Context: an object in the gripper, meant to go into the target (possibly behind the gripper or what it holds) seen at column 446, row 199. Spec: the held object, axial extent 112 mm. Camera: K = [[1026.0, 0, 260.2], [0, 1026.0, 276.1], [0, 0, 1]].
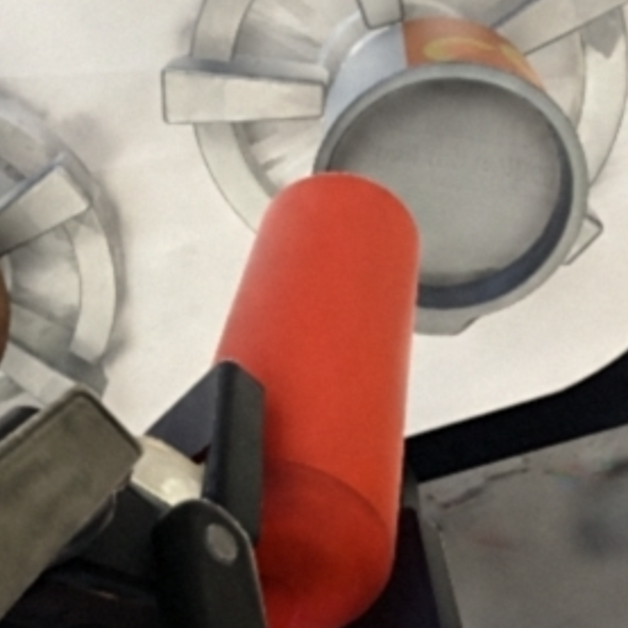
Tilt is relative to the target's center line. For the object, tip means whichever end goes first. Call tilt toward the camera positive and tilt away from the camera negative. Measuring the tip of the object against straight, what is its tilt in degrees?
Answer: +8°
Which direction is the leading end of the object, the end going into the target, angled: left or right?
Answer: right
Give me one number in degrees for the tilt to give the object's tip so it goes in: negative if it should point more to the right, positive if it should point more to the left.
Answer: +7°
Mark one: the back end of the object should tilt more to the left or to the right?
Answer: right
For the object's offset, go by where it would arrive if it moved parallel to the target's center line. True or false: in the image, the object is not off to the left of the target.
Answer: False
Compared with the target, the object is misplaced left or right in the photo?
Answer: Left
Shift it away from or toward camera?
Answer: Away
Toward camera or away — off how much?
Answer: 6.0 mm toward the camera.
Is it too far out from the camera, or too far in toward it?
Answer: Too far in toward the camera, 6.0 mm.
